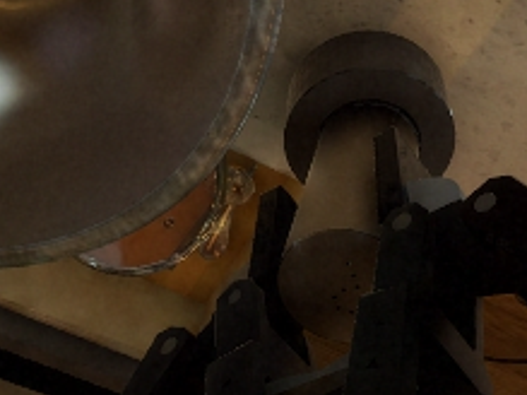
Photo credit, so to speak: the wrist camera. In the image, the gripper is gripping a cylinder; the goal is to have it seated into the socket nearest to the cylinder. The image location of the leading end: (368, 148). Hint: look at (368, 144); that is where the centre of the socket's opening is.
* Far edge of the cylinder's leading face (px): (370, 192)
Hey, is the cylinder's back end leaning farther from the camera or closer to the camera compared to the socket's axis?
Closer
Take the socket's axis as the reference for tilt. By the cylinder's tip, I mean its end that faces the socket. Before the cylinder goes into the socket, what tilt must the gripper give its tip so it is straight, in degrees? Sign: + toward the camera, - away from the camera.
+9°
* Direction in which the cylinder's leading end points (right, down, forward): [0.17, -0.41, 0.89]
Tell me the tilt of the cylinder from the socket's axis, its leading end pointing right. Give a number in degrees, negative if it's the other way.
5
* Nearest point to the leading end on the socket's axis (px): (369, 152)
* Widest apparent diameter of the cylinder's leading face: 102 px
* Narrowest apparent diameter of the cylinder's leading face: 91 px
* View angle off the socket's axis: 33°
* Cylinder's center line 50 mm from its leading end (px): (356, 224)
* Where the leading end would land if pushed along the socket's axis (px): (368, 140)
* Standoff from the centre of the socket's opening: 4.8 mm
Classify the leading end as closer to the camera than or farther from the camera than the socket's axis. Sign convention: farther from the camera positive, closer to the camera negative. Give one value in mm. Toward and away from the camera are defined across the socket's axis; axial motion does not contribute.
-1.6
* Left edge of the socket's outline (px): (316, 147)
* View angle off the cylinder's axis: 25°
